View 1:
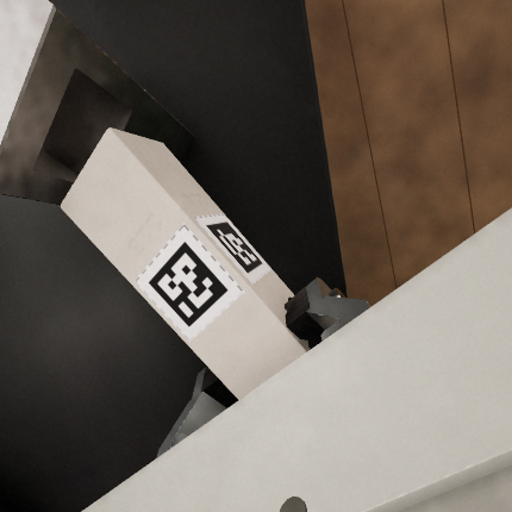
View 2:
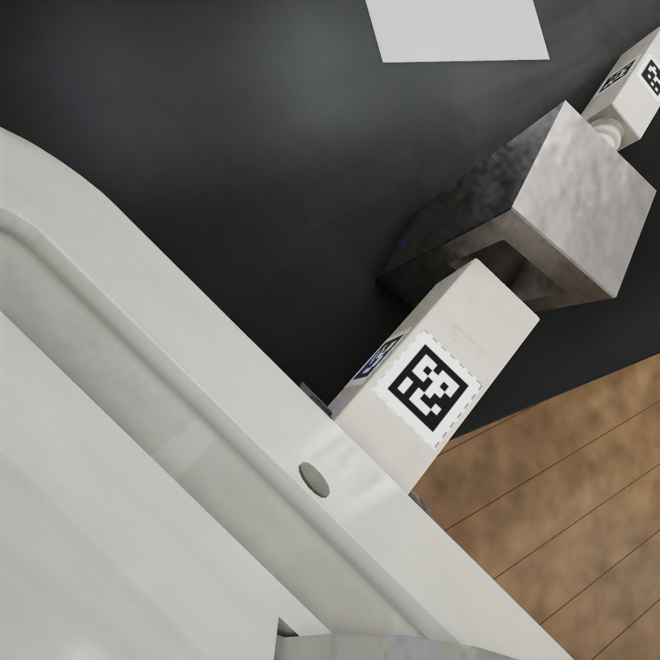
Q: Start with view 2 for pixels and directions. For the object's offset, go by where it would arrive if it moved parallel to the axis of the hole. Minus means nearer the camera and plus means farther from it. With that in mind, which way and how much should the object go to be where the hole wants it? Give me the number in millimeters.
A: +2.7 mm
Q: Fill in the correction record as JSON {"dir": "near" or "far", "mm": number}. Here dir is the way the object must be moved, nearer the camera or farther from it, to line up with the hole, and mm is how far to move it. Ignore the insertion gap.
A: {"dir": "far", "mm": 2.7}
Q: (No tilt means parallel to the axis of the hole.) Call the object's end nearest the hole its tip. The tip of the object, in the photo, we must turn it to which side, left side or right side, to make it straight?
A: left
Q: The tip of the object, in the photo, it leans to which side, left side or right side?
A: right
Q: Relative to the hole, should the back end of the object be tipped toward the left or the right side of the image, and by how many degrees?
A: Toward the right side, 11.3 degrees
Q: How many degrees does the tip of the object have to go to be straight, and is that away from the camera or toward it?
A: 5.0°, toward the camera
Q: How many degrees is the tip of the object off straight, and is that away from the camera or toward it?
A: 5.0°, away from the camera
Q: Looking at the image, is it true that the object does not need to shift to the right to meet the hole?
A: No
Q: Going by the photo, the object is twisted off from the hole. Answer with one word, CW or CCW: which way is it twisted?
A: CCW
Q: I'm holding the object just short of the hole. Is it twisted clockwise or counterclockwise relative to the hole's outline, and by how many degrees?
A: Counterclockwise, 9.1 degrees.
